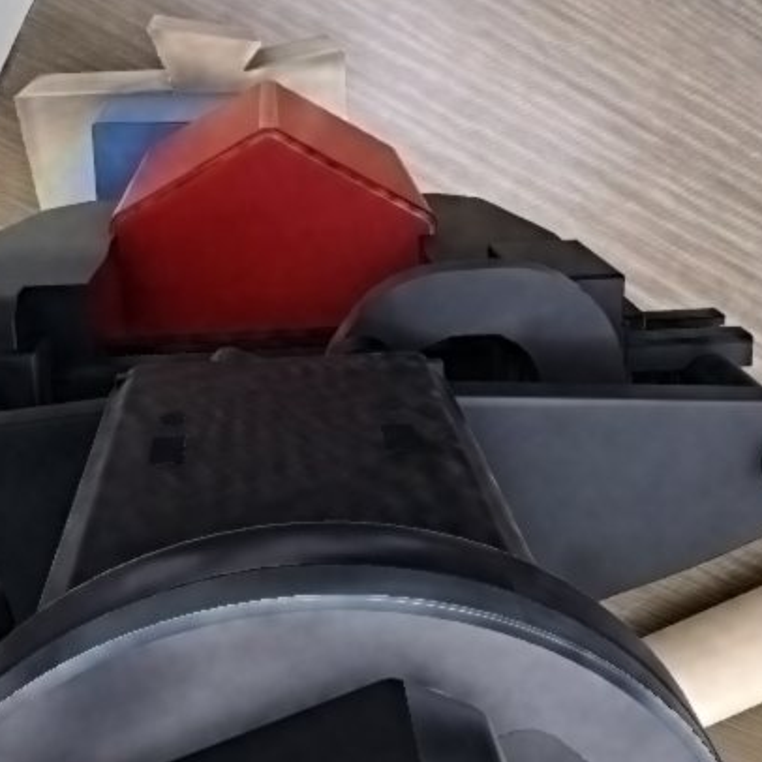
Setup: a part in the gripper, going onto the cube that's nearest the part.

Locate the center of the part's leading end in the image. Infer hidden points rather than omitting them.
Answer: (271, 218)

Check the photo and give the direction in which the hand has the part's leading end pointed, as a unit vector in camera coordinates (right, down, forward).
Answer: [-0.07, -0.30, 0.95]

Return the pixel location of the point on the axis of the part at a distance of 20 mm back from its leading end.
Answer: (271, 256)

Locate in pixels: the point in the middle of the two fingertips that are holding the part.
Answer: (270, 268)

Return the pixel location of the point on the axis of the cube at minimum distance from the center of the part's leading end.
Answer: (190, 220)

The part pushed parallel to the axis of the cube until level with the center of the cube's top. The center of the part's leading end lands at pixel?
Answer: (269, 211)

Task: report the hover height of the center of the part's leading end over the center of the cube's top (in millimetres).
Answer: 3.9

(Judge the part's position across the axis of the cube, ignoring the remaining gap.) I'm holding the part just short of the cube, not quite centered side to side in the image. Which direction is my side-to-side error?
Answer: Rightward.

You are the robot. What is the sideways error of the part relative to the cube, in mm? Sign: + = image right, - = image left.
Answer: +12.8 mm

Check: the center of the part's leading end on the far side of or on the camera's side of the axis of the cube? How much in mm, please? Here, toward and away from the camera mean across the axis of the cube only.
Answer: 0.7 mm to the far side

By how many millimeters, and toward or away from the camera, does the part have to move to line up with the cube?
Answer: 0.7 mm toward the camera.

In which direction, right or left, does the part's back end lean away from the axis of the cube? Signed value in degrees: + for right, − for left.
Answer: -3

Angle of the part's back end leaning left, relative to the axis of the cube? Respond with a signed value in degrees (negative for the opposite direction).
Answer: 3

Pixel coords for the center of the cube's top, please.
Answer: (190, 214)
